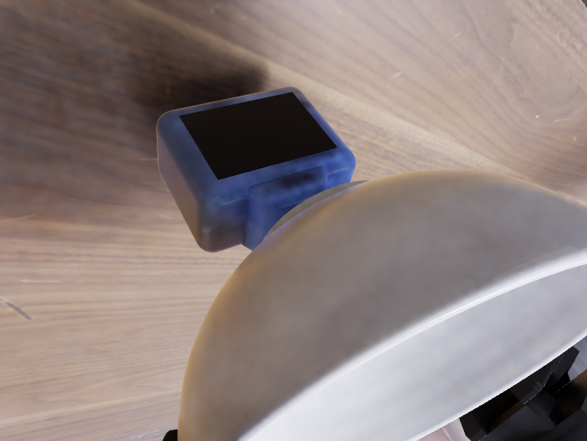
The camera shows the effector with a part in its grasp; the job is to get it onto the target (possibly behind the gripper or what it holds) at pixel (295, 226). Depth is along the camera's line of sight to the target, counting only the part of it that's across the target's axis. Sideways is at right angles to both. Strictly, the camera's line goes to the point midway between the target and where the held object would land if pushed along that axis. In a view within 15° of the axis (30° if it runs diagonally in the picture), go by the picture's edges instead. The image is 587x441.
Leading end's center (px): [329, 234]
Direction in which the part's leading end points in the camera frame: [-0.40, -0.76, 0.52]
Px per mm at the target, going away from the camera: 1.4
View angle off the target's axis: 60°
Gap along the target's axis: 10.5 mm
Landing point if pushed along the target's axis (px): [314, 213]
